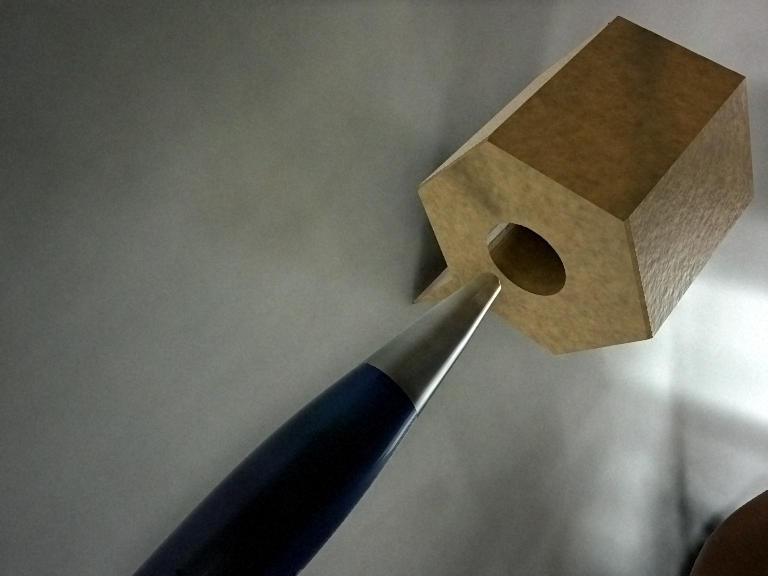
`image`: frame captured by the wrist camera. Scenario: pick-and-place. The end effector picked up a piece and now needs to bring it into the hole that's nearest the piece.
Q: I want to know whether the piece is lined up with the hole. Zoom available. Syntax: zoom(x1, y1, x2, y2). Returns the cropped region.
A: zoom(290, 150, 650, 510)
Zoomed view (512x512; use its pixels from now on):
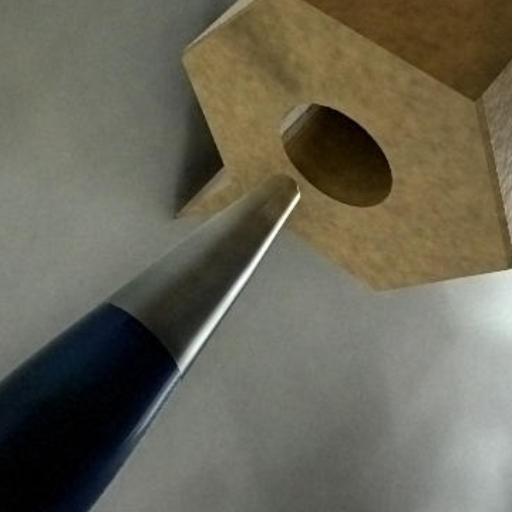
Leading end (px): [289, 184]
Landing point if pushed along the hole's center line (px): [328, 141]
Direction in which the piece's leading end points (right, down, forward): [0.67, -0.62, 0.41]
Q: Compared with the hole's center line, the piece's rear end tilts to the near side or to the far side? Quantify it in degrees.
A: Far side, 1.4°
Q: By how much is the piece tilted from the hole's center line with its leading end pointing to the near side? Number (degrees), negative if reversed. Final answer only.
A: 1.4
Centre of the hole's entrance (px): [334, 156]
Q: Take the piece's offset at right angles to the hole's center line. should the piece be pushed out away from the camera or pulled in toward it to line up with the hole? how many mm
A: pushed out away from the camera, 1.1 mm
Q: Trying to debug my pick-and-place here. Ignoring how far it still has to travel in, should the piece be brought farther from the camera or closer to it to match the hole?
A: Farther
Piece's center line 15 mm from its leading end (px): [169, 307]
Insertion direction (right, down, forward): [0.64, -0.63, 0.43]
